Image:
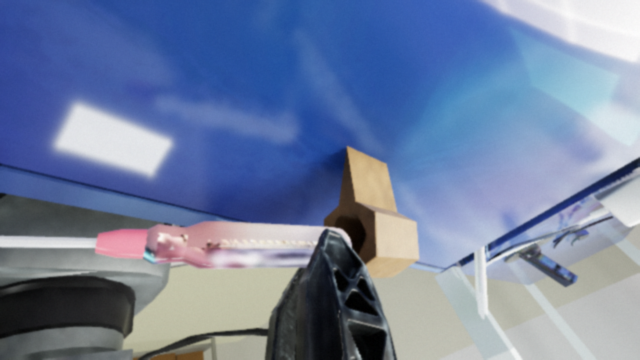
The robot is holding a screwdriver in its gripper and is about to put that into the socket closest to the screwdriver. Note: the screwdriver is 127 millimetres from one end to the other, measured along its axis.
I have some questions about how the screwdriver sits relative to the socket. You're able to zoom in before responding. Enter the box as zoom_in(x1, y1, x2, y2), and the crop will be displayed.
zoom_in(190, 160, 390, 360)
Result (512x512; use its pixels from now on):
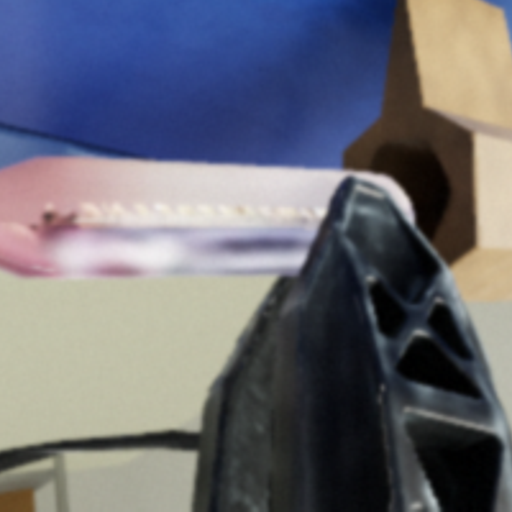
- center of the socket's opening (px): (402, 194)
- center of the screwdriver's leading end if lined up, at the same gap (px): (396, 193)
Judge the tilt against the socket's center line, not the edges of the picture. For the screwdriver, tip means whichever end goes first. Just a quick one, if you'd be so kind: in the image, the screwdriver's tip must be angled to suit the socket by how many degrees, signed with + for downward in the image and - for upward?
+3°
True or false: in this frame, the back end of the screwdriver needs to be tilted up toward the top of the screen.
True
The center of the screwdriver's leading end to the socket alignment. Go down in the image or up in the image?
up
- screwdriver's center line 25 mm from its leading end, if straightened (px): (286, 213)
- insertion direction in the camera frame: [0.72, 0.22, 0.65]
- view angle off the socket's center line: 41 degrees
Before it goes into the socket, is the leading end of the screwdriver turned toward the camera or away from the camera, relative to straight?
toward
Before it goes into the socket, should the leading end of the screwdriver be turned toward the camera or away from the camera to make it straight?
away
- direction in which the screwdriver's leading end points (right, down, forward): [0.82, 0.15, 0.56]
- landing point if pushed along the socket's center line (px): (399, 223)
